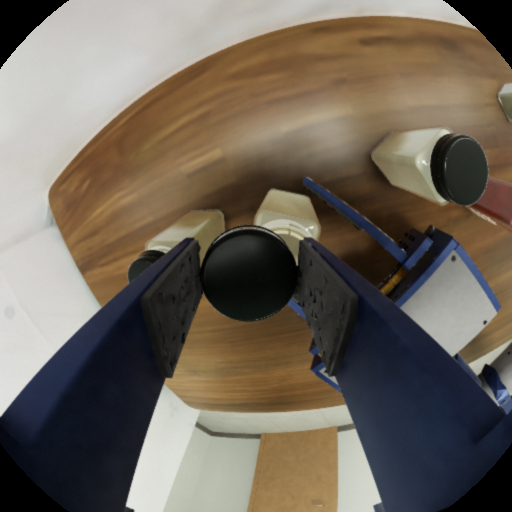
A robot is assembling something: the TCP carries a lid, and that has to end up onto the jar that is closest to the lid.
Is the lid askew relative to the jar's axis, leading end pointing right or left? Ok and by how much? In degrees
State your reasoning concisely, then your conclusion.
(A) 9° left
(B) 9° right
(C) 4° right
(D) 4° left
Leading end at (248, 270)
10 mm back along its center line: (249, 277)
If it were straight, that would be at (244, 282)
The difference has a component of 3.6 px right
At about 2.42 px/mm, that's 3.6 / 2.42 = 1.5 mm
Its rear end leans asin(1.5 / 10) = 9° that way, so its leading end points left
=> A
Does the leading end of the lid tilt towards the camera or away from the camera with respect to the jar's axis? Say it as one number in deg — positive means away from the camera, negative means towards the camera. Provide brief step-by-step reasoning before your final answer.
If it were straight, the lid would be seen about 32° from end-on
It's seen about 17° from end-on
Its rear end leans 32 - 17 = 15° towards the camera, so its leading end points away from the camera
=> 15
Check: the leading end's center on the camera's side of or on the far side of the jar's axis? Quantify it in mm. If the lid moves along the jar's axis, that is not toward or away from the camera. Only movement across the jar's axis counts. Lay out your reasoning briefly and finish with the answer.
Leading end at (248, 270), jar at (281, 262)
Gap along the axis ≈ 17.4 mm
Pushed straight on, it lands at (254, 253)
Its miss has a component of 2.4 px towards the camera
Scale that way ≈ 1.69 px/mm
Offset = 2.4 / 1.69 = 1.4 mm
=> camera's side, 1.4 mm
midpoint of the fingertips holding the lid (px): (249, 267)
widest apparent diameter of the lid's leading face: 90 px
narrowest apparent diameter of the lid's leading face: 86 px
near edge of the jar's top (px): (289, 230)
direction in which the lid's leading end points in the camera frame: [-0.05, -0.23, 0.97]
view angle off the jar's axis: 28°
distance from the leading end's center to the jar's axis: 14.7 mm
